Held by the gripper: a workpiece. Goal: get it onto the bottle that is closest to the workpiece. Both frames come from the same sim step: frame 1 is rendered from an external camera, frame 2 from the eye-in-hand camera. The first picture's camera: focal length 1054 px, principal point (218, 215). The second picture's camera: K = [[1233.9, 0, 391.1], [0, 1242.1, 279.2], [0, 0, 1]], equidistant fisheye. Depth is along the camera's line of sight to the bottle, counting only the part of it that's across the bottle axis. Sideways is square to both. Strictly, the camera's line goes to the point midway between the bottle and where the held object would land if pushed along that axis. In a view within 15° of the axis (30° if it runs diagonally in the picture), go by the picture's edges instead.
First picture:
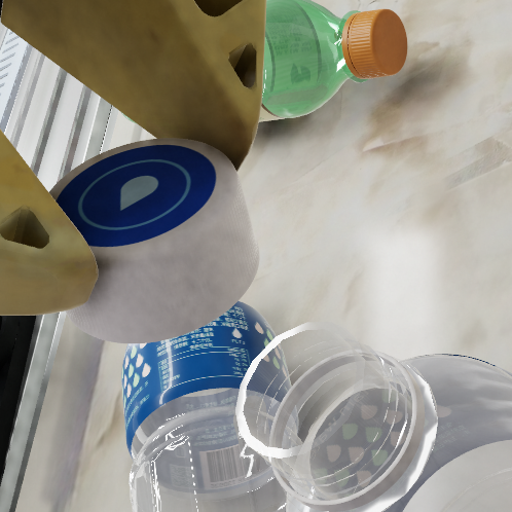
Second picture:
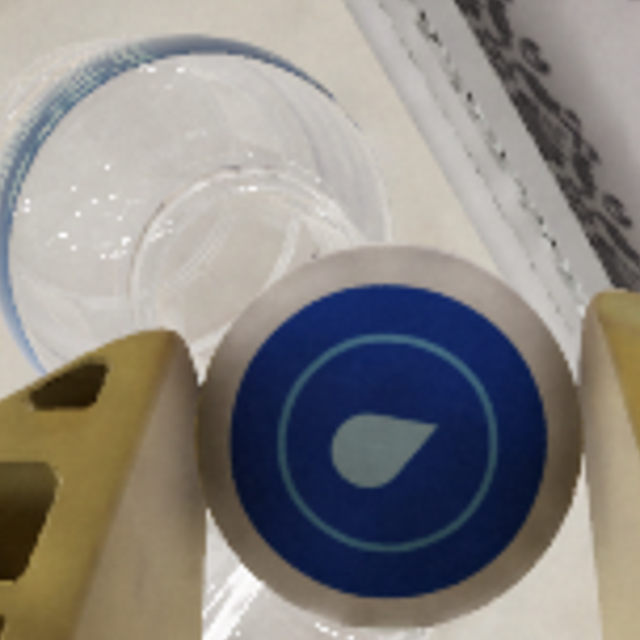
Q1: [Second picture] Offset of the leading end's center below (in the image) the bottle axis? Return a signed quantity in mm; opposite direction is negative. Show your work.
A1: Leading end at (393, 419), bottle at (280, 312)
Gap along the axis ≈ 36.6 mm
Pushed straight on, it lands at (283, 327)
Its miss has a component of 15.0 px down in the image
Scale that way ≈ 8.52 px/mm
Offset = 15.0 / 8.52 = 1.8 mm
Final answer: 1.8

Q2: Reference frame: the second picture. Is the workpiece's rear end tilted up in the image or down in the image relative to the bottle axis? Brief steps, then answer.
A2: Leading end at (393, 419)
10 mm back along its center line: (389, 434)
If it were straight, that would be at (436, 454)
The difference has a component of 21.3 px up in the image
At about 11.83 px/mm, that's 21.3 / 11.83 = 1.8 mm
Its rear end leans asin(1.8 / 10) = 10° that way, so its leading end points down in the image
Final answer: Up

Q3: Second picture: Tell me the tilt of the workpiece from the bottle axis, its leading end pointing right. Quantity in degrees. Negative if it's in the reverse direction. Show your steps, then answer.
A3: Leading end at (393, 419)
10 mm back along its center line: (389, 434)
If it were straight, that would be at (436, 454)
The difference has a component of 43.6 px left
At about 11.7 px/mm, that's 43.6 / 11.7 = 3.7 mm
Its rear end leans asin(3.7 / 10) = 22° that way, so its leading end points right
Final answer: 22
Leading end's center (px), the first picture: (160, 272)
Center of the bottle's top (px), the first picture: (298, 387)
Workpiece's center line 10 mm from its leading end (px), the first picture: (143, 221)
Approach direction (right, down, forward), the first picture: [0.58, 0.56, 0.59]
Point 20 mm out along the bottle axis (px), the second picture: (333, 354)
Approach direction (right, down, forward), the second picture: [-0.35, -0.18, 0.92]
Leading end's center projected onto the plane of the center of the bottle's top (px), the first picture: (290, 385)

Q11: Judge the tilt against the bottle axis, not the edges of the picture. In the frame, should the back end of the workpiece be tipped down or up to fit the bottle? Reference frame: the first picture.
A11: down

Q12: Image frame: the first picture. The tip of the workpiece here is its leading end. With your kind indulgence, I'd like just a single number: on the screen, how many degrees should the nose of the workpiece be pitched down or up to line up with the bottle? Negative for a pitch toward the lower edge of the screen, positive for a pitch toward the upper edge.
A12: +24°
